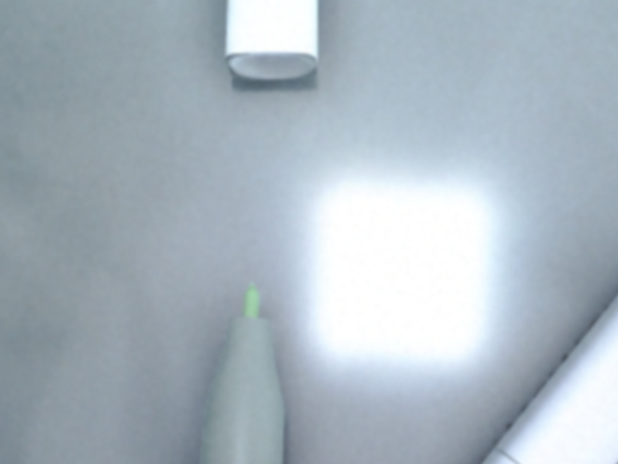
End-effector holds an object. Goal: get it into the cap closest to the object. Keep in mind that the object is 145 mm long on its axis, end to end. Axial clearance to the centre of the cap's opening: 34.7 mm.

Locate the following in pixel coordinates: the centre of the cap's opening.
(272, 67)

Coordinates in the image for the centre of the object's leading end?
(252, 281)

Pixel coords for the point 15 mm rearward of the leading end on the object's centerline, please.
(246, 380)

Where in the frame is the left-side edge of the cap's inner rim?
(232, 66)

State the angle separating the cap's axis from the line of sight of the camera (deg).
73

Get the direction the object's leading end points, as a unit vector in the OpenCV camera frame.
[0.05, -0.98, 0.17]

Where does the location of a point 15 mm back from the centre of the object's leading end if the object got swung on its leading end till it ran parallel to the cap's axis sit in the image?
(250, 381)

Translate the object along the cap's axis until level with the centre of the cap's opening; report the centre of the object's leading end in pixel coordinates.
(256, 54)

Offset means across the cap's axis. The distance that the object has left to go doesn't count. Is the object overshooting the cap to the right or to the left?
left

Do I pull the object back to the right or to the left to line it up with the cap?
right

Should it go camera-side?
No.

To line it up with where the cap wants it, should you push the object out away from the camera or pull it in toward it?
Push out

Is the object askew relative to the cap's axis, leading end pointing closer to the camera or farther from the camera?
farther

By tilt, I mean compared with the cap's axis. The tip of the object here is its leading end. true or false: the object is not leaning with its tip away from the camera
false

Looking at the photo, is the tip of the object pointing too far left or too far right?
It's pointing too far right.

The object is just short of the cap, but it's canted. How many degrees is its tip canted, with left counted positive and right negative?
-2°
